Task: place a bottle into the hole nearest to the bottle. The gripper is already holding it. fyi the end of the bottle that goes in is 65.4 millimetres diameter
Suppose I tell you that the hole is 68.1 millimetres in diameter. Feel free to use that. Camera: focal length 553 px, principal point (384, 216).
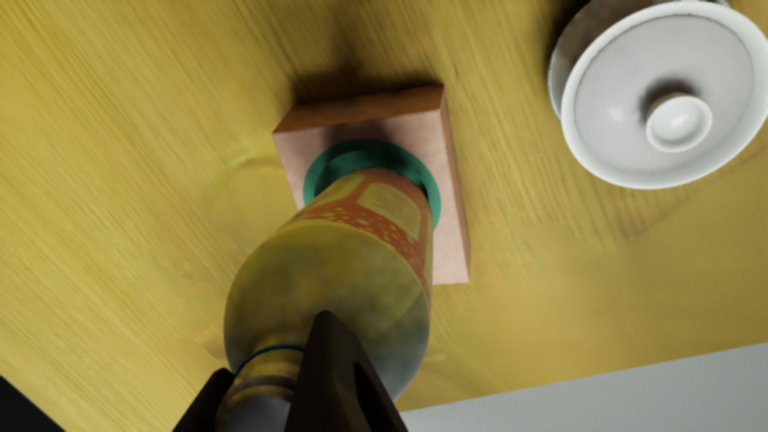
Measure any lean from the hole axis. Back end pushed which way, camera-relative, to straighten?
Away from the camera.
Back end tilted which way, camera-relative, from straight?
Toward the camera.
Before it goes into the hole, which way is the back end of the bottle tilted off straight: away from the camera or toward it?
The back end is tilted 21° toward the camera.
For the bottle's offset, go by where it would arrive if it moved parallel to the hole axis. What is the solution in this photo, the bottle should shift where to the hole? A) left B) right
A
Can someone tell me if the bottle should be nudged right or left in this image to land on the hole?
It should be nudged left.
